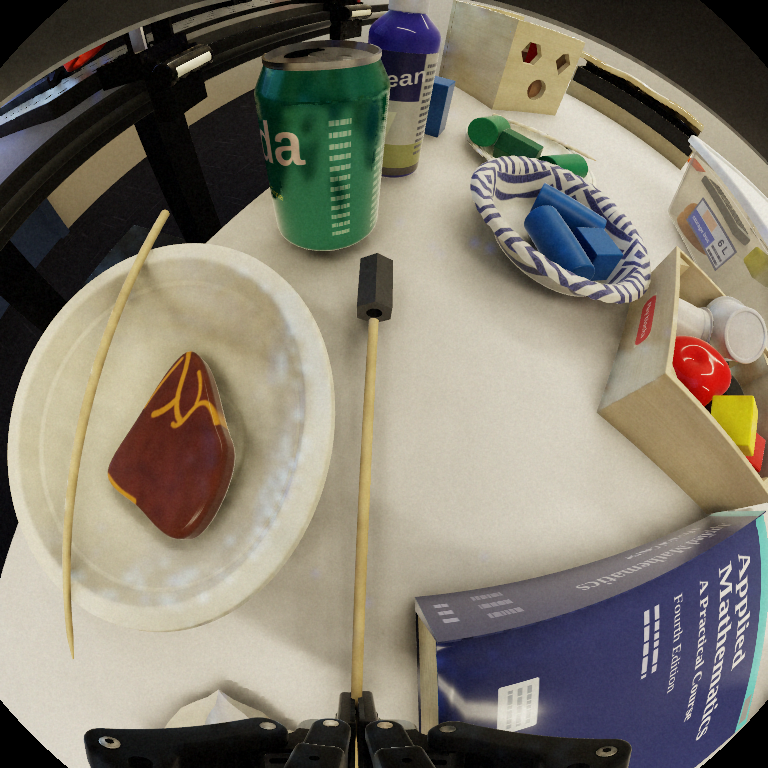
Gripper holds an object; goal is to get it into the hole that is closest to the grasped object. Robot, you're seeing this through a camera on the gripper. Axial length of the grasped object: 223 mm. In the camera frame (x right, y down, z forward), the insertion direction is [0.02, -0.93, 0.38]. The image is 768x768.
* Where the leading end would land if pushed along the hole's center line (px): (374, 309)

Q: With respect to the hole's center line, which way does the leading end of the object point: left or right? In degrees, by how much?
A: Right, 1°

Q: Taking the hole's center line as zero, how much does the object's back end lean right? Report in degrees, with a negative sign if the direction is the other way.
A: -1
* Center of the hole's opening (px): (374, 313)
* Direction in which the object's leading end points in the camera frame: [0.04, -0.93, 0.37]
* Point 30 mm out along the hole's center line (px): (372, 369)
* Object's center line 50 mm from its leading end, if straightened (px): (369, 425)
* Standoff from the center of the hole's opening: 0.0062 m

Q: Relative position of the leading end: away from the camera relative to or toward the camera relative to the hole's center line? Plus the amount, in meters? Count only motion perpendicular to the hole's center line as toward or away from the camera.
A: Toward, 0.0035 m
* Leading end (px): (373, 320)
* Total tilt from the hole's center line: 1°
